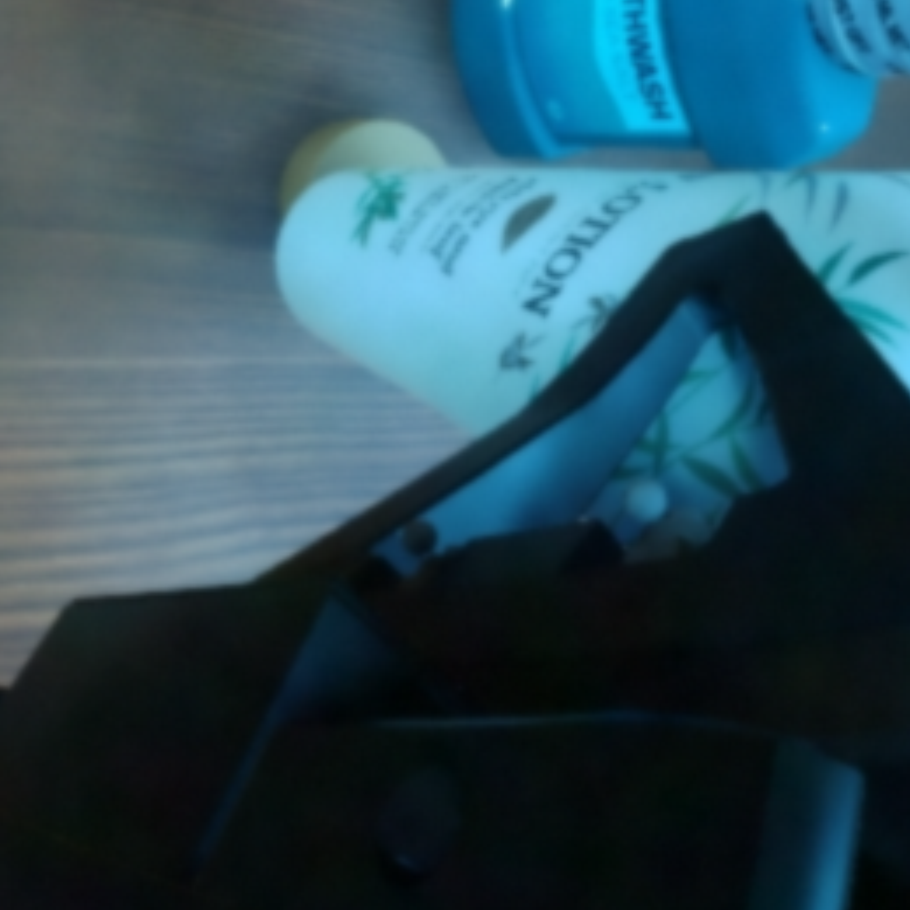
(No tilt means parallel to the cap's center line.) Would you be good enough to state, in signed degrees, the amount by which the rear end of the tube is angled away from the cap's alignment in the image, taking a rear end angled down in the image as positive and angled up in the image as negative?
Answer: -2°
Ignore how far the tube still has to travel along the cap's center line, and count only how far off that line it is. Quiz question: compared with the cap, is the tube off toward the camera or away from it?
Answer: Toward it
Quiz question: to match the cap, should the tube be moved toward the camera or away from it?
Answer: Away from it
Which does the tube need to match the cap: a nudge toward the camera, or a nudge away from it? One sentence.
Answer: It needs a nudge away from the camera.
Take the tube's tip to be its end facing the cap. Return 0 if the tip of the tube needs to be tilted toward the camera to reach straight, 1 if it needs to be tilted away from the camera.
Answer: 0
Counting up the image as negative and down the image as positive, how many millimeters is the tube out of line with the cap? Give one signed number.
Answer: +16 mm
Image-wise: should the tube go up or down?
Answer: Up
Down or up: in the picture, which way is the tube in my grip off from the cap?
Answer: down
